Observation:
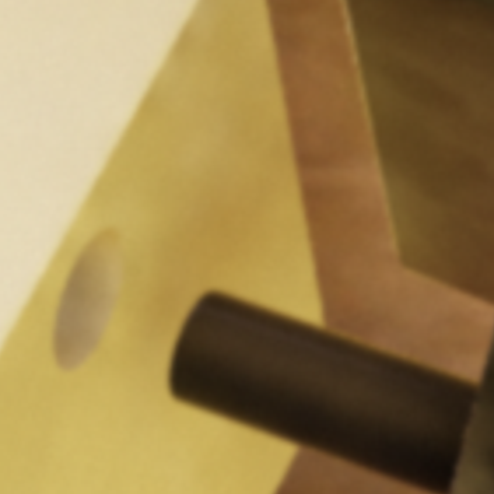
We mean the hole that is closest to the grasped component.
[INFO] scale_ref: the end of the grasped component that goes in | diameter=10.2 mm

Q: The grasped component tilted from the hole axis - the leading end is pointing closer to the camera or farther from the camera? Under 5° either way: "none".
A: none
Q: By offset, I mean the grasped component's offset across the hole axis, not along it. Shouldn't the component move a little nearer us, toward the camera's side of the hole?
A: Yes
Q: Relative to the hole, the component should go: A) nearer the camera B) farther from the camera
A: A
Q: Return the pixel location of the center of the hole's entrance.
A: (89, 299)
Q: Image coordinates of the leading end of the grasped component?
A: (190, 343)
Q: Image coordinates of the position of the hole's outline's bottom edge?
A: (64, 371)
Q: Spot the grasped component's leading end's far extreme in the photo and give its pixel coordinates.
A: (206, 348)
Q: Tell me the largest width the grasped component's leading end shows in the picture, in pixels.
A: 120 px
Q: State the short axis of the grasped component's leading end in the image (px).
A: 35 px
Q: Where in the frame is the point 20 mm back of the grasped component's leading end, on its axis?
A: (407, 421)
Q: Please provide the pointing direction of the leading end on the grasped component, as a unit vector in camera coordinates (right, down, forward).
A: [-0.90, -0.33, 0.29]
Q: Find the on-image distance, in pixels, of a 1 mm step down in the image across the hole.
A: 11.9
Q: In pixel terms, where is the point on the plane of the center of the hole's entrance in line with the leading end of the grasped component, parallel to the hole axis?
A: (109, 315)
